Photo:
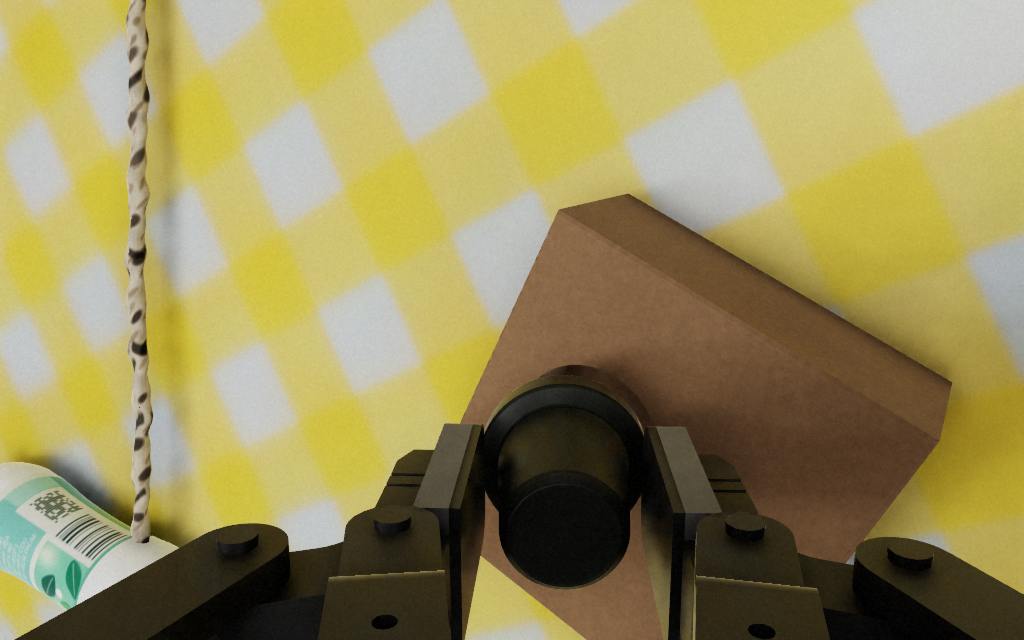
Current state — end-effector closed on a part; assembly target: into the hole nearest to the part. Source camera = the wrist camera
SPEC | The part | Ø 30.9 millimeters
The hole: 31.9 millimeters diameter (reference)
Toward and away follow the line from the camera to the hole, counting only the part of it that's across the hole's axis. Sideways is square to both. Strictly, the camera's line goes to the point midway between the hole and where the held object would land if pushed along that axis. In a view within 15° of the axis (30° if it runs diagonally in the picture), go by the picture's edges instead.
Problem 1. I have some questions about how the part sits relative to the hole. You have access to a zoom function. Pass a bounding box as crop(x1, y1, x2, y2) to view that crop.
crop(290, 30, 770, 510)
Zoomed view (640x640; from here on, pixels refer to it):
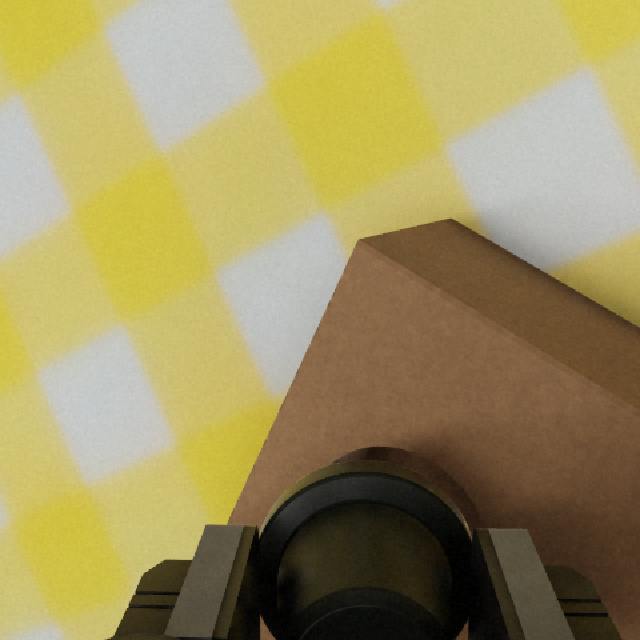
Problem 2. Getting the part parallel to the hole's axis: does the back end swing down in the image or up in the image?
up
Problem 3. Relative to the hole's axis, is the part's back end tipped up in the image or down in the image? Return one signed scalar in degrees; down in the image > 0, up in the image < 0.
18
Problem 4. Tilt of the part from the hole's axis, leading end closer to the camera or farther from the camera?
farther
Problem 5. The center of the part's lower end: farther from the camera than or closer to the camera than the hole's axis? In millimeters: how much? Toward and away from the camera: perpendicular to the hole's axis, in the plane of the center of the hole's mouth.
6.2 mm closer
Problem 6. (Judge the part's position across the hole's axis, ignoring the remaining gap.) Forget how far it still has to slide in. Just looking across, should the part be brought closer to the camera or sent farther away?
farther away
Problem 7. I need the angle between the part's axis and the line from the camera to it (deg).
23
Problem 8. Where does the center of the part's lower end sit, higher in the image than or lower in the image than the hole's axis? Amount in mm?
0.5 mm higher
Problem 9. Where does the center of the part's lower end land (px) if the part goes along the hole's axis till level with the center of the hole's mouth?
(417, 520)
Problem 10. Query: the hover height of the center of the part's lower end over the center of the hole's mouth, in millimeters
18.8
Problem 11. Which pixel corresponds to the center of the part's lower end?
(364, 560)
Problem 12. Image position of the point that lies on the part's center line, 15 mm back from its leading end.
(365, 606)
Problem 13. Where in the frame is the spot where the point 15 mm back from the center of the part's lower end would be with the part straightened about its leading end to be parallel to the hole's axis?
(314, 599)
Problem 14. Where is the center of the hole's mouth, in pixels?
(392, 544)
